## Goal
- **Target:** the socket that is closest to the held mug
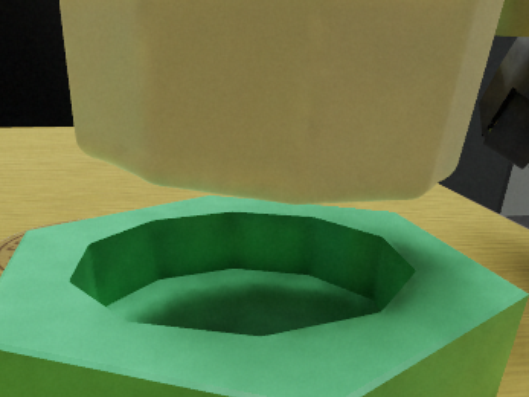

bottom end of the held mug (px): [266, 157]
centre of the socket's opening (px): [243, 256]
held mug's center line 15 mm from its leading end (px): [273, 83]
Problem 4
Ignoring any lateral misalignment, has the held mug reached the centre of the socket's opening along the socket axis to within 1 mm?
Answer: no
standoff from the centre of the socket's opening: 2.53 cm
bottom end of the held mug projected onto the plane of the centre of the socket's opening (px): [264, 261]
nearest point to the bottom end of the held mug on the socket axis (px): [243, 154]
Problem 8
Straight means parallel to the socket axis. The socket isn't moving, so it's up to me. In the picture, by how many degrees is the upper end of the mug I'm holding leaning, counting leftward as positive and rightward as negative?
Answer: -4°
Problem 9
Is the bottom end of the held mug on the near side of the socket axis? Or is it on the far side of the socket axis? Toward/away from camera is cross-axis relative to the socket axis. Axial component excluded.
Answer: near side
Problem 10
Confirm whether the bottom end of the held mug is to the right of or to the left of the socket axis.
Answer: right
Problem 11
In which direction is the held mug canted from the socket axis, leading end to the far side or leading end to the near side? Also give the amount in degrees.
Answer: 1° to the far side
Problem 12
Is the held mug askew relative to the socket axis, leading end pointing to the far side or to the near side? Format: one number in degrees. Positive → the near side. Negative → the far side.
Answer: -1
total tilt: 4°
